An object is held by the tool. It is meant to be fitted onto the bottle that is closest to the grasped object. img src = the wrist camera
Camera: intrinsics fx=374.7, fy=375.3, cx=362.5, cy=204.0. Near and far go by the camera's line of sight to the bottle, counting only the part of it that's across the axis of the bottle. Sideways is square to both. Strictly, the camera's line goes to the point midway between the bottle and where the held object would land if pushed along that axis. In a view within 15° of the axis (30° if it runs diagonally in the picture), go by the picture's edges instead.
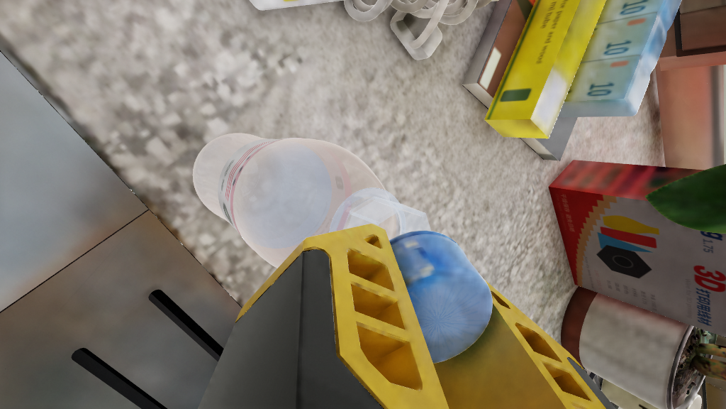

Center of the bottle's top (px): [401, 247]
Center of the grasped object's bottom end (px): [413, 277]
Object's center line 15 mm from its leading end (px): [432, 311]
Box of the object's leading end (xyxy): [360, 228, 465, 320]
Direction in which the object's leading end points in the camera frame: [-0.19, -0.41, 0.89]
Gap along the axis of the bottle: 7.6 mm
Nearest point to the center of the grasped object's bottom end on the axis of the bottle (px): [418, 254]
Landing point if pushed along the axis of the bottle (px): [397, 269]
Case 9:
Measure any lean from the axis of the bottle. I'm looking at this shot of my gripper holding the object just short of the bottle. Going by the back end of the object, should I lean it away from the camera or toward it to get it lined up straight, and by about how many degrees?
Away from the camera, 12°
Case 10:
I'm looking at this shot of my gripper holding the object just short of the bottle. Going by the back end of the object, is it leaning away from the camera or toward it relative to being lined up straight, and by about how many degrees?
Toward the camera, 12°
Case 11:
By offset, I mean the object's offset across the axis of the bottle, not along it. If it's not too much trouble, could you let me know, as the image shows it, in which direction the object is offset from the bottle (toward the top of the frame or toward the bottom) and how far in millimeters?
Toward the bottom of the frame, 6.7 mm
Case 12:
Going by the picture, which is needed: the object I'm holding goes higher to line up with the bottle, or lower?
higher
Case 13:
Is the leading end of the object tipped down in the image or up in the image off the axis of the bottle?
Up
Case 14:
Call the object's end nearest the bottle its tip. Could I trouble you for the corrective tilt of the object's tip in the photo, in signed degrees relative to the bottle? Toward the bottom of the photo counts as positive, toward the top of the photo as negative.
+21°
